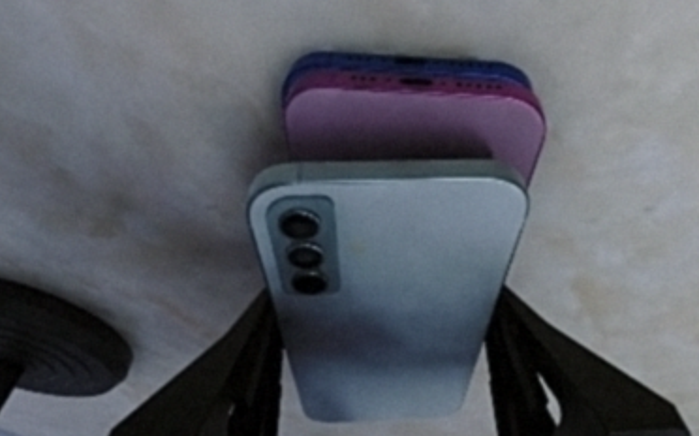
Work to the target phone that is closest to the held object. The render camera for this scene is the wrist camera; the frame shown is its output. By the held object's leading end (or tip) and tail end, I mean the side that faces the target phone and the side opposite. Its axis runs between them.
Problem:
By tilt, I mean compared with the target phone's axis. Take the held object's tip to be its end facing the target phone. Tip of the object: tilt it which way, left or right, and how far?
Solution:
8° to the right
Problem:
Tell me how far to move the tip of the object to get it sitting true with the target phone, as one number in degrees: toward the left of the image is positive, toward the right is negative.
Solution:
-8°
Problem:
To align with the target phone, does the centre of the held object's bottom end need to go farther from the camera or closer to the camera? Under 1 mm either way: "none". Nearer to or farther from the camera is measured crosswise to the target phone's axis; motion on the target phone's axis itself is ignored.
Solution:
Closer
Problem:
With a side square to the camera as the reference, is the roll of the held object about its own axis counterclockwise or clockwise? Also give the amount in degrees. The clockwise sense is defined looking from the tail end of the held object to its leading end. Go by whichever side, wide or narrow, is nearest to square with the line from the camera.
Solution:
Clockwise, 3°
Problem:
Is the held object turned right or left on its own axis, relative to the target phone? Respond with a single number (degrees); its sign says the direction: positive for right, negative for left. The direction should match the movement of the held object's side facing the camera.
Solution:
0
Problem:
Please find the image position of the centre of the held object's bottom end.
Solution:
(384, 322)
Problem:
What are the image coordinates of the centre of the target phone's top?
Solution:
(401, 271)
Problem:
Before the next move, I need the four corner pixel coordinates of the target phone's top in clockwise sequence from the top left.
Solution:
(272, 80), (559, 98), (468, 370), (322, 357)
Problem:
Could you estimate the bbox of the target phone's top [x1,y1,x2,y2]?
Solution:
[272, 80, 559, 370]
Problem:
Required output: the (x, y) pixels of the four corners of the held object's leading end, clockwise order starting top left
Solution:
(239, 160), (534, 155), (456, 402), (307, 408)
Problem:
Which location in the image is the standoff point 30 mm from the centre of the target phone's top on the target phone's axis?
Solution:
(395, 343)
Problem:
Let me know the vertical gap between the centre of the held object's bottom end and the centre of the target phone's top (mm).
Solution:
17.4 mm
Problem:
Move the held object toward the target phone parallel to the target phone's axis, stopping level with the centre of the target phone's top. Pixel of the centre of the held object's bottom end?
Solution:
(388, 283)
